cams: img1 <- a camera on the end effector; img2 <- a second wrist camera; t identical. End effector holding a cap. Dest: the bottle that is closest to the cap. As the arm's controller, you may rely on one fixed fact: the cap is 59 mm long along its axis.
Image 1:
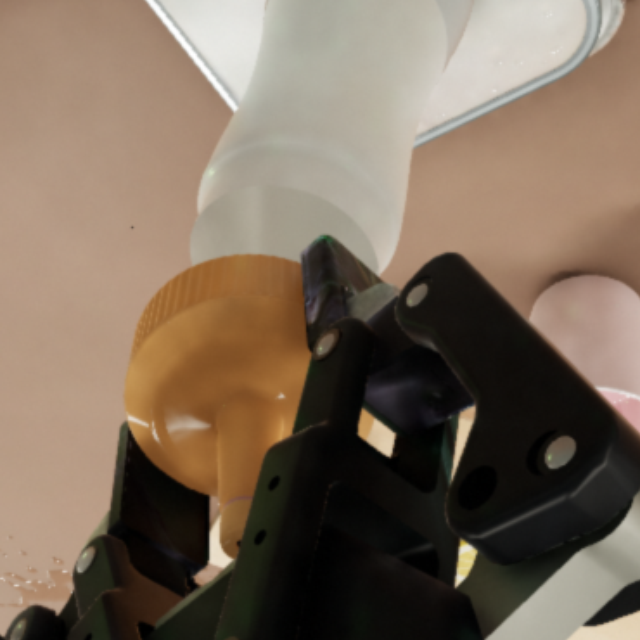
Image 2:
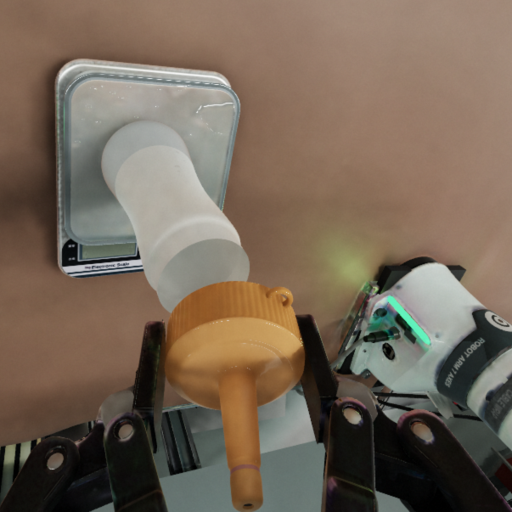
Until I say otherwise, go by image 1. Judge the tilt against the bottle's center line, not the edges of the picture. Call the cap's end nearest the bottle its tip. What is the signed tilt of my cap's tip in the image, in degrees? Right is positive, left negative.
-8°
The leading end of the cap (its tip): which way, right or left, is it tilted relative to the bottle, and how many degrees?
Left, 8°
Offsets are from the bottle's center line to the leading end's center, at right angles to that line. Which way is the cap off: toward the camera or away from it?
Away from the camera, 1.1 mm.
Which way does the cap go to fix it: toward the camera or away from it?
Toward the camera, 1.1 mm.
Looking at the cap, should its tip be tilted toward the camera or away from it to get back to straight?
toward
